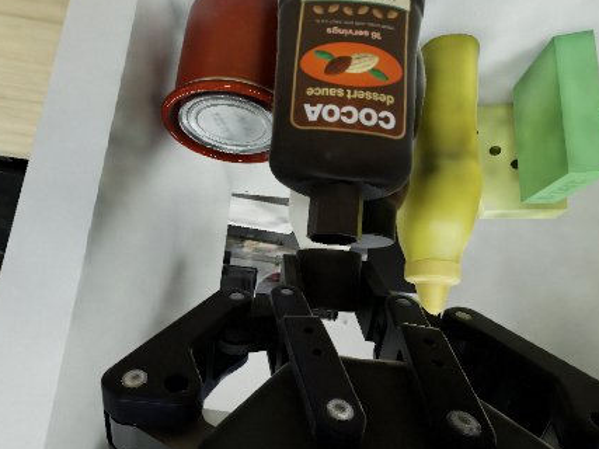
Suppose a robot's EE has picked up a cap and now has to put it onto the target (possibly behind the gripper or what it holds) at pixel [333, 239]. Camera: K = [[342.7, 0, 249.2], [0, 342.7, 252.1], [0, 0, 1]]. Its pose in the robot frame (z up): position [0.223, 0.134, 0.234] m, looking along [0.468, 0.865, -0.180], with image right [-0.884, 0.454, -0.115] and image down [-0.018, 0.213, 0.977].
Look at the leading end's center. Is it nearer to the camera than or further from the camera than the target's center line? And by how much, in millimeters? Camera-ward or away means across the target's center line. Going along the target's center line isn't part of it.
Unclear from this view: probably between 3.0 mm nearer and 9.0 mm further. A closer look or another angle would help.

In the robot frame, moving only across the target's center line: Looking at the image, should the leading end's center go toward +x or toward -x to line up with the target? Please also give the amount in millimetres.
-x, 1.9 mm

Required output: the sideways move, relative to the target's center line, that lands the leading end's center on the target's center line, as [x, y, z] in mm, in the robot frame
[-1.9, -0.2, 0.0]

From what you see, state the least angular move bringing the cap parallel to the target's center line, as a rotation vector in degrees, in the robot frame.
[4, -1, 0]

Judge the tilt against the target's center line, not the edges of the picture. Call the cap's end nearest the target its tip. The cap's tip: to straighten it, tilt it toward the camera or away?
Away, by 4°.

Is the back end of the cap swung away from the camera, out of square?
Yes

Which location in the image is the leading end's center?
(328, 252)

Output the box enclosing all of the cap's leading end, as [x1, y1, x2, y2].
[296, 247, 361, 257]

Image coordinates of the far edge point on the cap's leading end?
(328, 256)

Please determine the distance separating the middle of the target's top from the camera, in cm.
16.7 cm

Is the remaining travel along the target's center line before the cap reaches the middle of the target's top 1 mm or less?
no

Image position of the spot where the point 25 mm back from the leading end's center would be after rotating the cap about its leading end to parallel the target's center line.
(324, 306)

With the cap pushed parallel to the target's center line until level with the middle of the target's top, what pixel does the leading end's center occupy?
(329, 239)
